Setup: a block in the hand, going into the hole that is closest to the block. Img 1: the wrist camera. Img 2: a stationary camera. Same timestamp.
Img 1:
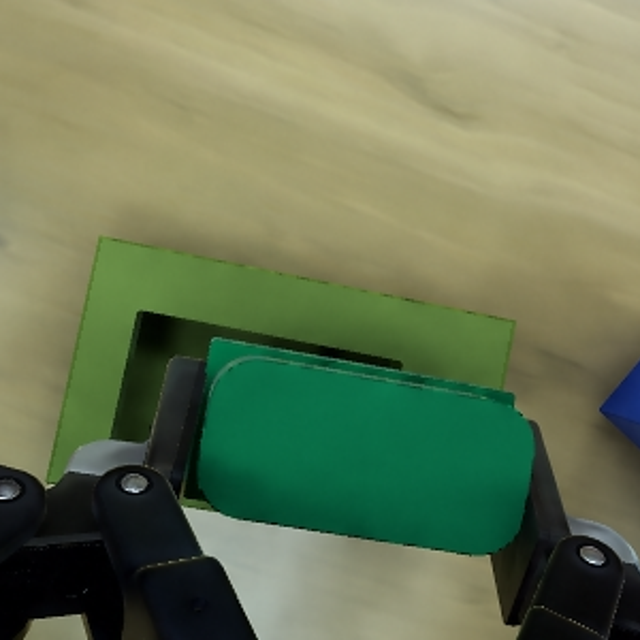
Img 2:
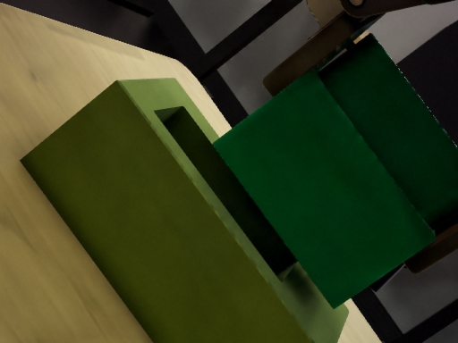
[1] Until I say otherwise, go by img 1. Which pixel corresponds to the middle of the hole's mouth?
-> (258, 405)
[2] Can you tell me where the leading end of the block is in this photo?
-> (330, 424)
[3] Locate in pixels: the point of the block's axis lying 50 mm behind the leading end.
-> (363, 452)
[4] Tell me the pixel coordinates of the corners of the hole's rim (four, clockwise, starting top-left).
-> (137, 309), (403, 361), (376, 498), (107, 450)
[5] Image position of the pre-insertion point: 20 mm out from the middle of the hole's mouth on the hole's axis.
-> (261, 415)
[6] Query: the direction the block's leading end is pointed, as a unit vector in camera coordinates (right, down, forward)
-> [-0.15, 0.07, 0.99]
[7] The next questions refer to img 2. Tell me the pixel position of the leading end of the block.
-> (279, 219)
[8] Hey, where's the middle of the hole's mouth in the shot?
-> (229, 189)
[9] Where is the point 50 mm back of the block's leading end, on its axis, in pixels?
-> (407, 126)
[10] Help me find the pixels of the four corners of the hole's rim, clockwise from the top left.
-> (153, 110), (183, 105), (298, 260), (281, 282)
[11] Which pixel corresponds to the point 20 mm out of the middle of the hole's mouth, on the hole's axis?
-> (277, 152)
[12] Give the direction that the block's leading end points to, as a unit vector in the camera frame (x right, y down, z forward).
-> [-0.78, 0.58, 0.21]
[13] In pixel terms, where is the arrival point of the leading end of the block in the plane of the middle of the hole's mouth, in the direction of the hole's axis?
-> (261, 232)
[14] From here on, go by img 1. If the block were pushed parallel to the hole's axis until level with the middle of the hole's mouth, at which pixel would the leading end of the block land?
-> (327, 420)
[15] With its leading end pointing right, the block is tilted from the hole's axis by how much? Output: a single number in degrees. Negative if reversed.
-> -1
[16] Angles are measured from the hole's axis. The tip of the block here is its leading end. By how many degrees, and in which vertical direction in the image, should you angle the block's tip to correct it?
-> 2° up
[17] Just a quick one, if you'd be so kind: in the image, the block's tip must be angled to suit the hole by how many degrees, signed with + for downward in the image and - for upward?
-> -2°
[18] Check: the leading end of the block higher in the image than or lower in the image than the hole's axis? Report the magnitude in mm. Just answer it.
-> Lower, 4.1 mm
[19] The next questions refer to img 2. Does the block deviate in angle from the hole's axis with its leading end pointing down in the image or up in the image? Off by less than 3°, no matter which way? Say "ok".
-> ok
